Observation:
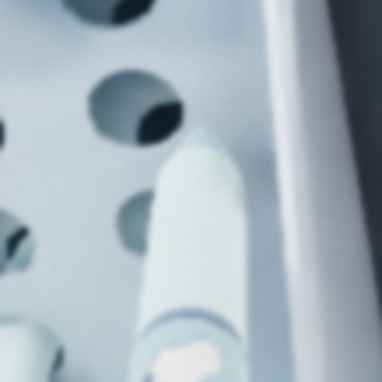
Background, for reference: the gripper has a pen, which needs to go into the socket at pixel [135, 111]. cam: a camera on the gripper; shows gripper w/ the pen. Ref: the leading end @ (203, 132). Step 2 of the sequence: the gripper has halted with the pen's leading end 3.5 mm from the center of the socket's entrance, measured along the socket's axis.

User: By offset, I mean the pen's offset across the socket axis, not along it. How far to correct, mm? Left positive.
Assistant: 8 mm
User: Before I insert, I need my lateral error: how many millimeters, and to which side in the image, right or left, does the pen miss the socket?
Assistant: 8 mm, right
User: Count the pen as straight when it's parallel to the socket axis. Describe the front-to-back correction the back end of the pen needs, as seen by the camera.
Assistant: Leaning away from the camera
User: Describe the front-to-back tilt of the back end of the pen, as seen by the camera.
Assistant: Leaning toward the camera
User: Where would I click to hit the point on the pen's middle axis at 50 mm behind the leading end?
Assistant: (191, 355)
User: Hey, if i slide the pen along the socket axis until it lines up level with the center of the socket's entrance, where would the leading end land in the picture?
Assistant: (205, 116)
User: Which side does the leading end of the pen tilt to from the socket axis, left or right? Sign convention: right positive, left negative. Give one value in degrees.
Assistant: -1.3
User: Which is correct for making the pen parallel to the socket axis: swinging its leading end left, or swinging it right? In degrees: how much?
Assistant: right, 1.3°
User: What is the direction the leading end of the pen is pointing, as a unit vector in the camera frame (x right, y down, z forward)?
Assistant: [0.04, -0.34, 0.94]
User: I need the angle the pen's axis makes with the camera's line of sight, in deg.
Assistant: 24.6°
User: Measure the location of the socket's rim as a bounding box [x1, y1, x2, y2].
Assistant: [86, 69, 184, 152]
